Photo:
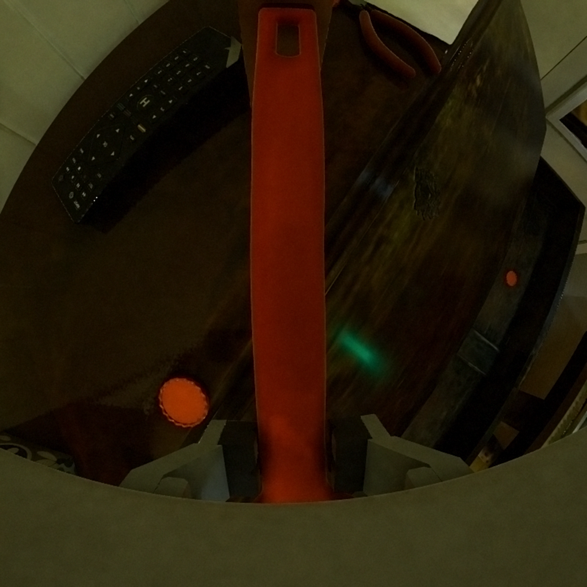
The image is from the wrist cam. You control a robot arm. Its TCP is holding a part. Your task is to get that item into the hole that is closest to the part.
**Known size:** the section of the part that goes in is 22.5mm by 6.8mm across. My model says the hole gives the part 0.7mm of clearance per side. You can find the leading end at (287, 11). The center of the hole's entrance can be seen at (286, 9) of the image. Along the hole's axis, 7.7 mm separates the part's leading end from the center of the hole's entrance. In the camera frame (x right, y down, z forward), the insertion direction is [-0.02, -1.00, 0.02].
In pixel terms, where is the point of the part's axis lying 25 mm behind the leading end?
(287, 47)
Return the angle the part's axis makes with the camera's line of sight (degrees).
35°
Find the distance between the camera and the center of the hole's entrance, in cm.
14.7 cm
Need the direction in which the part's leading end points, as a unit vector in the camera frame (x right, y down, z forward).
[-0.02, -1.00, 0.01]
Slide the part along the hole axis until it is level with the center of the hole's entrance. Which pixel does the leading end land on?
(287, 2)
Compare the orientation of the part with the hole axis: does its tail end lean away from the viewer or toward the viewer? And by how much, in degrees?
Away, 1°
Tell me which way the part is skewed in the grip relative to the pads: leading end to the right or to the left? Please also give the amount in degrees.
0°
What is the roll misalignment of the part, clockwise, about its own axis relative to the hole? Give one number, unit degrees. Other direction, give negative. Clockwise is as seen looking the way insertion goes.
+2
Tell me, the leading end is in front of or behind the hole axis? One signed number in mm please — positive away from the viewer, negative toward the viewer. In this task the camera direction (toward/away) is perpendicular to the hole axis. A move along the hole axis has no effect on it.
-4.4
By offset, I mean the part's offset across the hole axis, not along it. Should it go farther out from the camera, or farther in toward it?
Farther out from the camera, 4.4 mm.
